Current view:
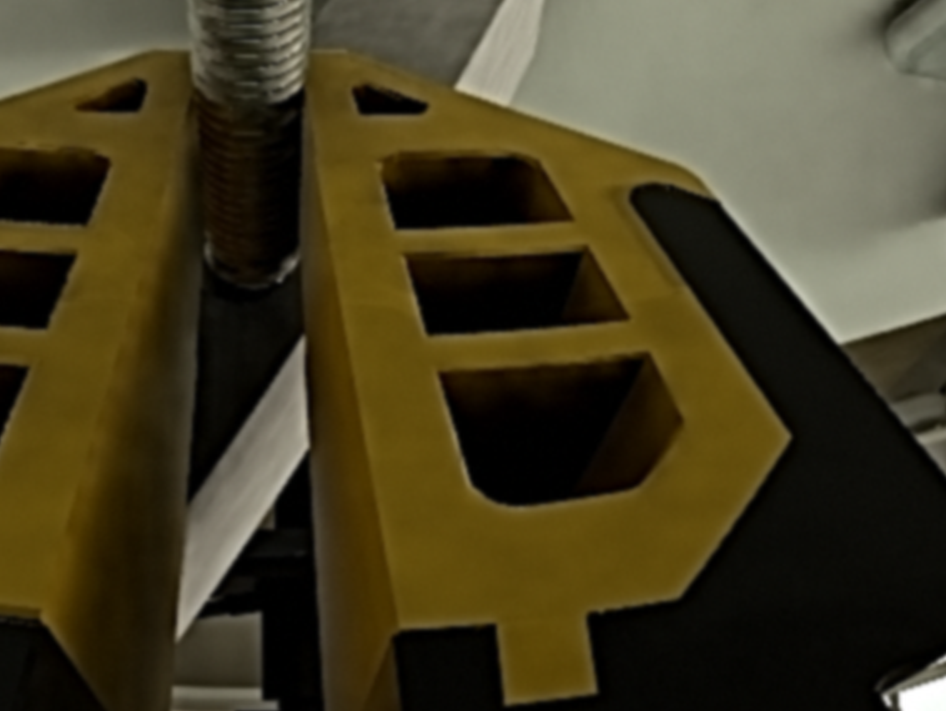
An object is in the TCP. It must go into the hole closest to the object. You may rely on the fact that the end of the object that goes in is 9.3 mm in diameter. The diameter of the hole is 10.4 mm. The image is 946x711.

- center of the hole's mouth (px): (241, 257)
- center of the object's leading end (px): (253, 254)
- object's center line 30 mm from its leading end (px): (249, 38)
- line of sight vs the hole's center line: 27°
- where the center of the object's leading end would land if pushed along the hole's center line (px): (256, 273)
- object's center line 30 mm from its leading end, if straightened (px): (222, 79)
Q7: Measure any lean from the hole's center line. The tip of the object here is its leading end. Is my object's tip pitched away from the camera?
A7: No.
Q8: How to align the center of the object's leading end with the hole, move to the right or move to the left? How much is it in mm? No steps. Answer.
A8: left, 1.2 mm
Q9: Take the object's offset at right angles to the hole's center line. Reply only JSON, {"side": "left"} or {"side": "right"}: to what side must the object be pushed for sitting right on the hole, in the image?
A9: {"side": "left"}
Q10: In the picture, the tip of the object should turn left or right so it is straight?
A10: right
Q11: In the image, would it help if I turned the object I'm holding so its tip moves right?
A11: Yes
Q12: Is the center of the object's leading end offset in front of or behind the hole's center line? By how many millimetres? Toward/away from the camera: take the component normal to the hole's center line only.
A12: in front, 2.2 mm
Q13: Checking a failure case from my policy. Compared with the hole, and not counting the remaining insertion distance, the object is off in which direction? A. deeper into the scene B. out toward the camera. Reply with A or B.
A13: B
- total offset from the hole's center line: 2.5 mm
